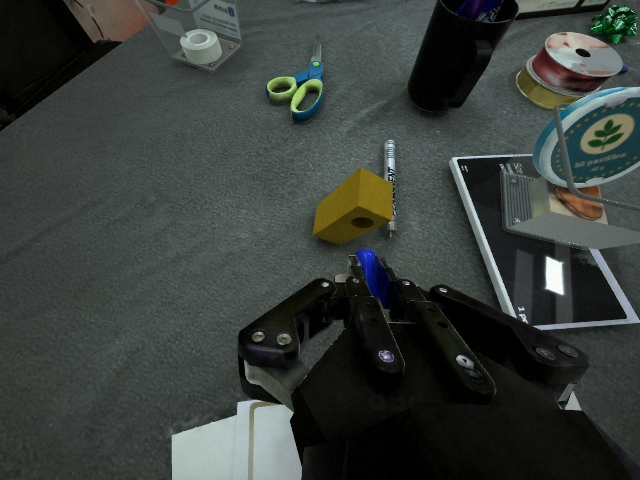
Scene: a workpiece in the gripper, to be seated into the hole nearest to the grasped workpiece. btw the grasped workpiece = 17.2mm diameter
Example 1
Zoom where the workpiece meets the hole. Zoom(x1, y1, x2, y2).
zoom(300, 200, 410, 310)
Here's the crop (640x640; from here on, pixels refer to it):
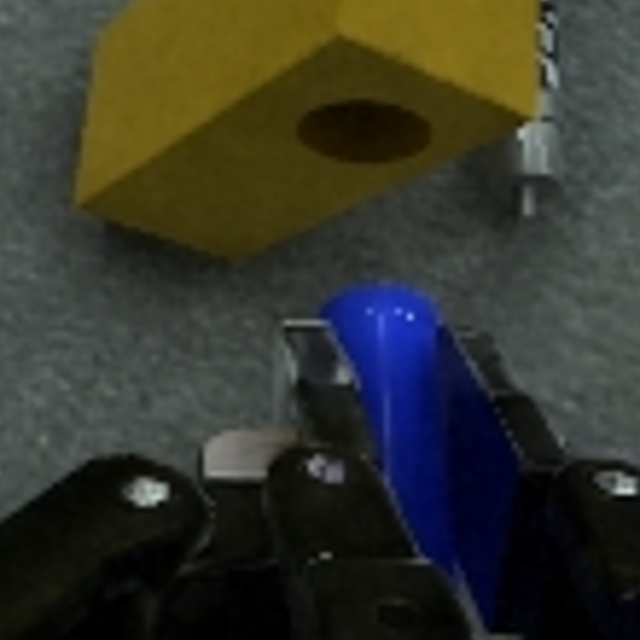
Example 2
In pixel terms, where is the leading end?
(376,313)
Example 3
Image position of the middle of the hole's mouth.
(363,133)
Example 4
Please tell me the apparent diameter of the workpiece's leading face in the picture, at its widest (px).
125 px
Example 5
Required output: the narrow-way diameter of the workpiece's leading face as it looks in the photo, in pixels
61 px
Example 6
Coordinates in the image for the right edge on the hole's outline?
(432,136)
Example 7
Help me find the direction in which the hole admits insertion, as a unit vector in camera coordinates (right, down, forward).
[0.12, -0.92, 0.38]
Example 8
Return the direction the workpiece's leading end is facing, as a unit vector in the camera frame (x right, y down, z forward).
[0.05, -0.83, 0.55]
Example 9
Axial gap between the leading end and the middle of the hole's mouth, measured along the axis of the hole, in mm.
24.7 mm
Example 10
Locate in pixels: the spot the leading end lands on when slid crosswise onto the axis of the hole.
(354,294)
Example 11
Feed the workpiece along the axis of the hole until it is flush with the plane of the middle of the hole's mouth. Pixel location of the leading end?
(384,157)
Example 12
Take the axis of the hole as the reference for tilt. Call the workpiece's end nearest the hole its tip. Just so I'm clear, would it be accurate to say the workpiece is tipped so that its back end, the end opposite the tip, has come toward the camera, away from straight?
Yes
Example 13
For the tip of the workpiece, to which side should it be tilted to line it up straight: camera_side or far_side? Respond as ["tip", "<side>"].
["tip", "camera_side"]
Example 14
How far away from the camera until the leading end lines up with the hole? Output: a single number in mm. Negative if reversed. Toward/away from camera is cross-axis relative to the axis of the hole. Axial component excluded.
-7.1
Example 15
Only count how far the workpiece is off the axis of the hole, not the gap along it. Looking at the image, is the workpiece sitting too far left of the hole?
No
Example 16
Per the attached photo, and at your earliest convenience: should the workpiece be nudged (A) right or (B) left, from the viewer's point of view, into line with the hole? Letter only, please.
B
